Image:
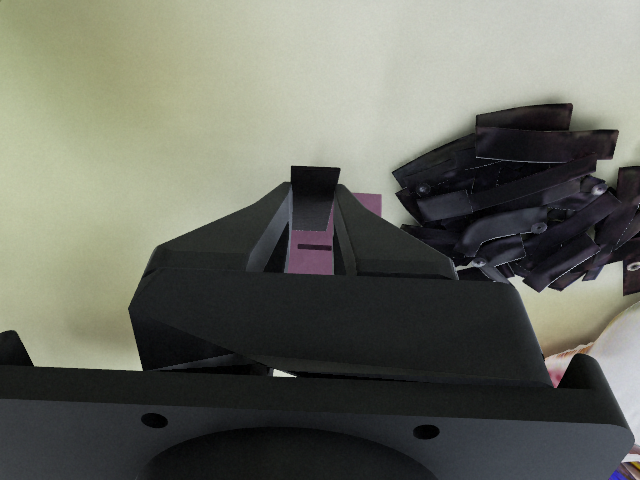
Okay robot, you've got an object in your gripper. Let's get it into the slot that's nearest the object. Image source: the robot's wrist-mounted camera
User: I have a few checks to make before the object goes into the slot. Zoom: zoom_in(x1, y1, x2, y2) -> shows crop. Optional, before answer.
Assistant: zoom_in(260, 180, 360, 280)
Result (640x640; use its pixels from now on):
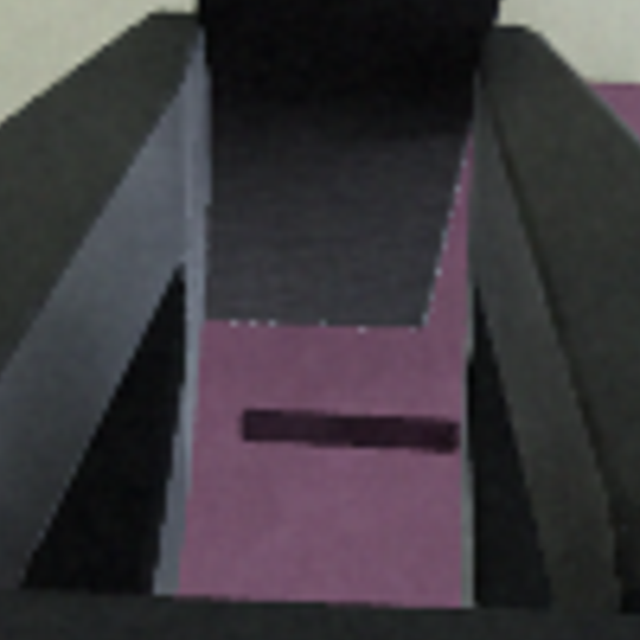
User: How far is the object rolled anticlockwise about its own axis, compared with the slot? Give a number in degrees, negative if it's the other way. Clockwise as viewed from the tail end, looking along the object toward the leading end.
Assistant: 1.4
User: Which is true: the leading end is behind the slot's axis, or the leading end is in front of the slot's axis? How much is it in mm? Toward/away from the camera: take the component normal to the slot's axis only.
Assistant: in front, 2 mm
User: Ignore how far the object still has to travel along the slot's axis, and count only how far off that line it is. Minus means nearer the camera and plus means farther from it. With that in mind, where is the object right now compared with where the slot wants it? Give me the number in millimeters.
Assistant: -2 mm
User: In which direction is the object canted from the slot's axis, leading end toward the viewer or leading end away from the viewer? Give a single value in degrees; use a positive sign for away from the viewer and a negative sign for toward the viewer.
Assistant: -0.1
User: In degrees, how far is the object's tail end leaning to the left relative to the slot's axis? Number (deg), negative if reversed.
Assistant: -0.9
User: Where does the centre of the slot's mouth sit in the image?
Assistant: (350, 430)
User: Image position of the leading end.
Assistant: (308, 316)
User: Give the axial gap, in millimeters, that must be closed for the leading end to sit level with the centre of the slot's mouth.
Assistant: 30 mm
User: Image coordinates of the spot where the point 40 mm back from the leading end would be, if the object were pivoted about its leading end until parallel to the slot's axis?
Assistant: (326, 72)
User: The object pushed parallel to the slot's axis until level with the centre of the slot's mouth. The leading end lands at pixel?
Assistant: (298, 449)
